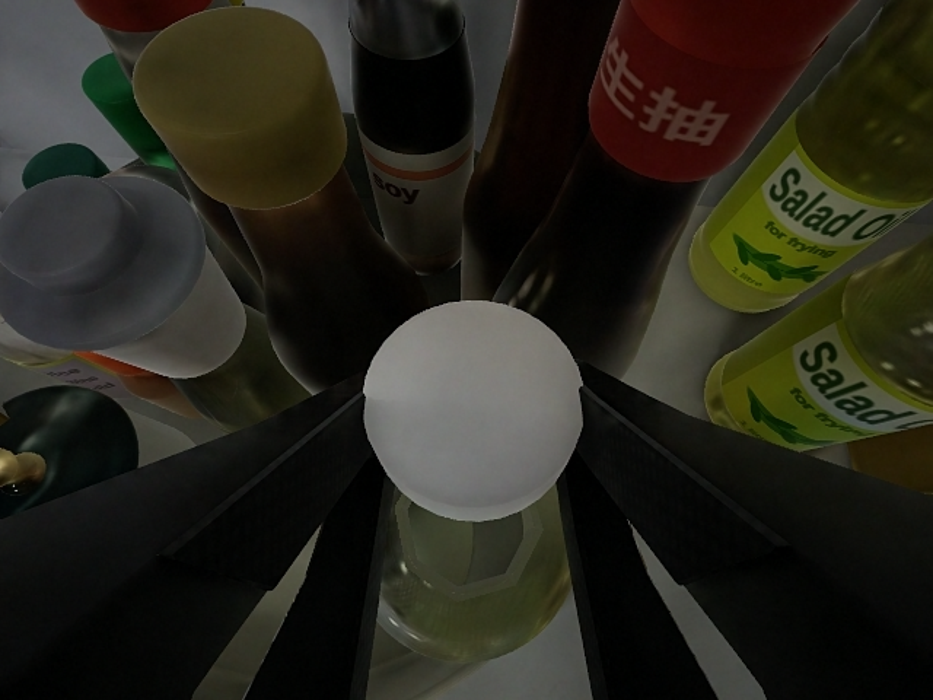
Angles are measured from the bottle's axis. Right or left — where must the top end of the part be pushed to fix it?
It must be pushed to the right.
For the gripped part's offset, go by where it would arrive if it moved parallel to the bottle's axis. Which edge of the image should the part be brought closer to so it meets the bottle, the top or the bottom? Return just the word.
bottom
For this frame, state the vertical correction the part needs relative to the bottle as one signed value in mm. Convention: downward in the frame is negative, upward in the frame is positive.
-14.3 mm
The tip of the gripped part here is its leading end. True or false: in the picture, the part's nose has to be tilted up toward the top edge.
True
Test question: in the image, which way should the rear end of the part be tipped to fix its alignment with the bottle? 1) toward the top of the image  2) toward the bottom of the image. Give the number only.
2
